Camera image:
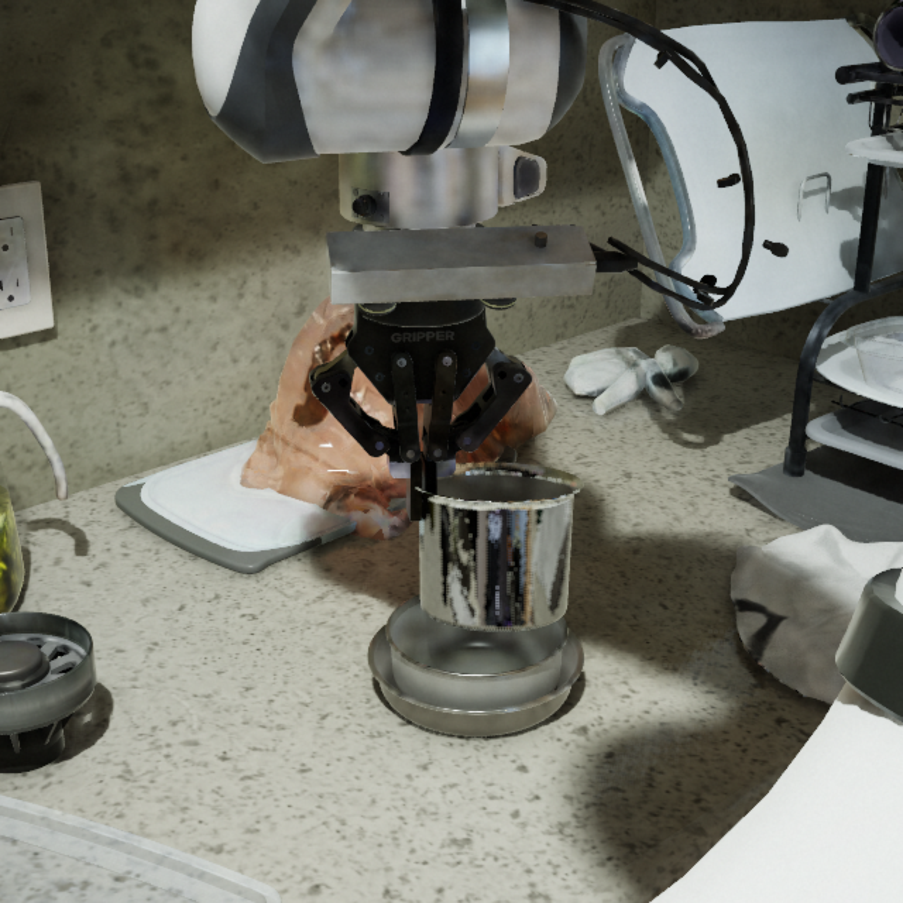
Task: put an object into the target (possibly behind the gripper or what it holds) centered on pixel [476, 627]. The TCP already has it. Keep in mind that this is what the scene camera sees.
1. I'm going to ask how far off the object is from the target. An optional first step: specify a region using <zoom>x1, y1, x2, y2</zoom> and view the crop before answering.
<zoom>350, 430, 670, 750</zoom>
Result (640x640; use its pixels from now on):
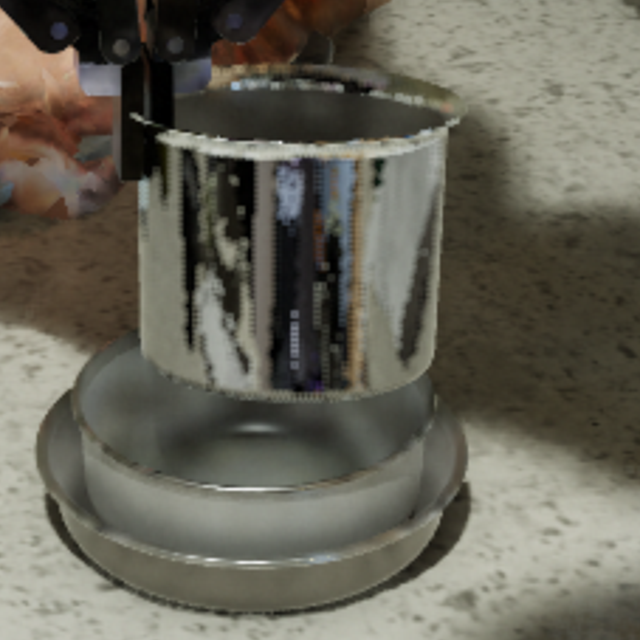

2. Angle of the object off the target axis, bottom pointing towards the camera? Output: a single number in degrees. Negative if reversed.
+11

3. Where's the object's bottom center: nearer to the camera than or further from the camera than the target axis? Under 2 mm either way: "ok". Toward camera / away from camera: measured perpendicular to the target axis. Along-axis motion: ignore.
further
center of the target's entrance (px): [253, 392]
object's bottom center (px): [287, 357]
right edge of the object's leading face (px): [430, 360]
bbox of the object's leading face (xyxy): [143, 314, 429, 405]
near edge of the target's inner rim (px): [251, 485]
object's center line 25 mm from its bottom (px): [288, 279]
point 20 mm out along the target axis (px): [254, 335]
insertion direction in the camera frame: [0.00, 0.92, 0.39]
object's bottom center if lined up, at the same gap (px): [253, 364]
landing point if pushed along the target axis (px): [286, 385]
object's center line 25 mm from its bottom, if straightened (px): [288, 284]
